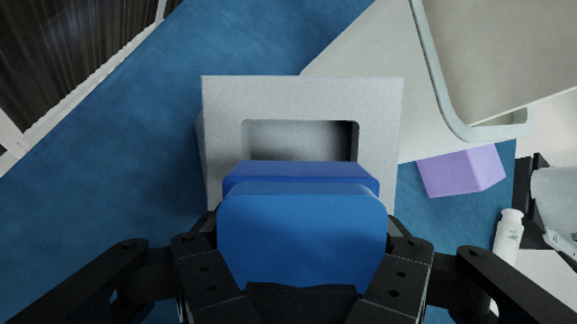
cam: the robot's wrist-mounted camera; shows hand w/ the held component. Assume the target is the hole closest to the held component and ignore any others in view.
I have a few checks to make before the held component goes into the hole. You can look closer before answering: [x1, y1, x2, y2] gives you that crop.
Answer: [140, 24, 440, 324]
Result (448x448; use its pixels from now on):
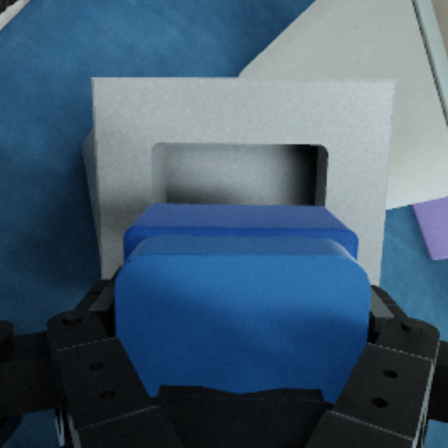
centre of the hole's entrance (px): [237, 229]
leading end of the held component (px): [236, 291]
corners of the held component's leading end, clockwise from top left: [146, 203], [330, 205], [320, 373], [149, 370]
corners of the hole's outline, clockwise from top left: [150, 142], [329, 144], [319, 311], [154, 305]
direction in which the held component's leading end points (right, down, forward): [0.01, -0.19, 0.98]
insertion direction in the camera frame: [0.07, -0.21, 0.98]
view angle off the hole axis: 15°
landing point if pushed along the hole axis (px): [238, 273]
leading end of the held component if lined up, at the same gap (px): [235, 242]
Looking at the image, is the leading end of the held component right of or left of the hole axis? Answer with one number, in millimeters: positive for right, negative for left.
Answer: +2.6
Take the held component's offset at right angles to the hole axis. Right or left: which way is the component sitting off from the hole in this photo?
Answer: right
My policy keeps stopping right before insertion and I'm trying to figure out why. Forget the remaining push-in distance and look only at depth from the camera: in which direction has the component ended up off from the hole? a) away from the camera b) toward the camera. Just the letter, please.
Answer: a
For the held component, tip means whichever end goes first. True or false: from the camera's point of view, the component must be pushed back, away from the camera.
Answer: False
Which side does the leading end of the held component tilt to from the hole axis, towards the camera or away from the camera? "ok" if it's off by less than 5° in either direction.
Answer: ok
